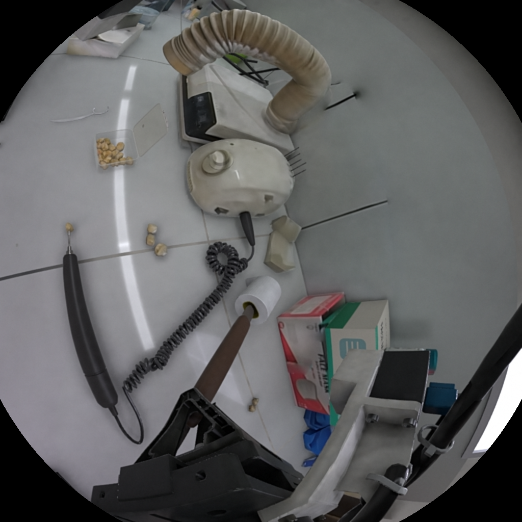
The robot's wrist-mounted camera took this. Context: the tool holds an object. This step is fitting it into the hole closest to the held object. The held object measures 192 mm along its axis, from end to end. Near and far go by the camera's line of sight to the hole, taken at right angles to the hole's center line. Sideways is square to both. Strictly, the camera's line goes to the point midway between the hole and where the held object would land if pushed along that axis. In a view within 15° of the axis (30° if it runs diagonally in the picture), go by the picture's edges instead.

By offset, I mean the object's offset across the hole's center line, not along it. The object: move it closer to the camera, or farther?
Farther

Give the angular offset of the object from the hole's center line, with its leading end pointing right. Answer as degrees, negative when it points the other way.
-5

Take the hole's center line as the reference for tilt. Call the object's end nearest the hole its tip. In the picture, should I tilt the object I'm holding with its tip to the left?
No

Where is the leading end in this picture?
[252, 307]

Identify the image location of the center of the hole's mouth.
[250, 310]

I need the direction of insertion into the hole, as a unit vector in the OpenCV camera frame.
[0.37, -0.34, 0.86]

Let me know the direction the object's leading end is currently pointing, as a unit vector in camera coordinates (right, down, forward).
[0.27, -0.37, 0.89]

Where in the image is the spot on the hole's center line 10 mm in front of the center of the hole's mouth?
[247, 314]

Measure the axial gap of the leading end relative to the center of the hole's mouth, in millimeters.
2 mm

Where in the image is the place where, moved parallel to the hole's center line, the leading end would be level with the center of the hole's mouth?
[252, 306]
